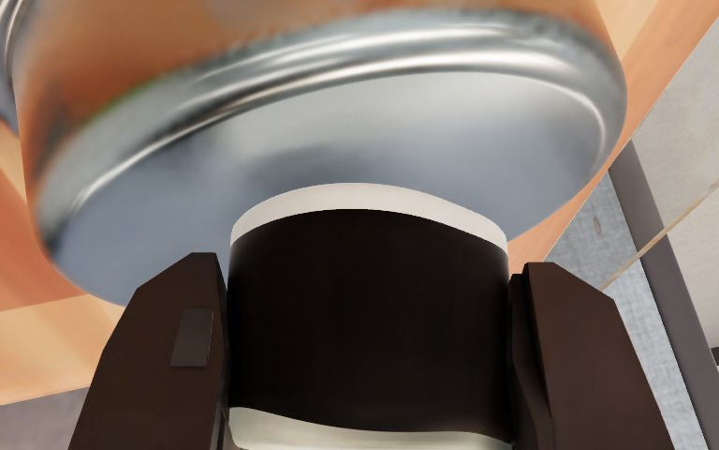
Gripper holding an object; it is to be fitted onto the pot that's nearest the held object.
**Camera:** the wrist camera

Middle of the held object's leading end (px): [369, 235]
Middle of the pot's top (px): [347, 223]
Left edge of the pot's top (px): [78, 293]
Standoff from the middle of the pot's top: 8.9 mm
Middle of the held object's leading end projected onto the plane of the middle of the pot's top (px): [352, 173]

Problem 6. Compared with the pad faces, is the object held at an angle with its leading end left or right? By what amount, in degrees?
Right, 1°

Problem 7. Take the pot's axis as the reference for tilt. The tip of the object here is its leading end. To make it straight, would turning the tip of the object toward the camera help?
No

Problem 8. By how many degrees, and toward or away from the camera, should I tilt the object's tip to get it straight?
3 degrees, away from the camera.

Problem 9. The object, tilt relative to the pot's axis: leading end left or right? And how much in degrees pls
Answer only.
Right, 14°

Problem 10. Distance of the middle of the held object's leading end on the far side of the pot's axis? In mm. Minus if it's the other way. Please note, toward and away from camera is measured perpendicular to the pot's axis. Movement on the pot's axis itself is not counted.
-16.1

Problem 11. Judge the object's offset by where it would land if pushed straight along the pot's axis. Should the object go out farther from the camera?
Yes

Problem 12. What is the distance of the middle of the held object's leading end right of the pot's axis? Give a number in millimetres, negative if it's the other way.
2.3
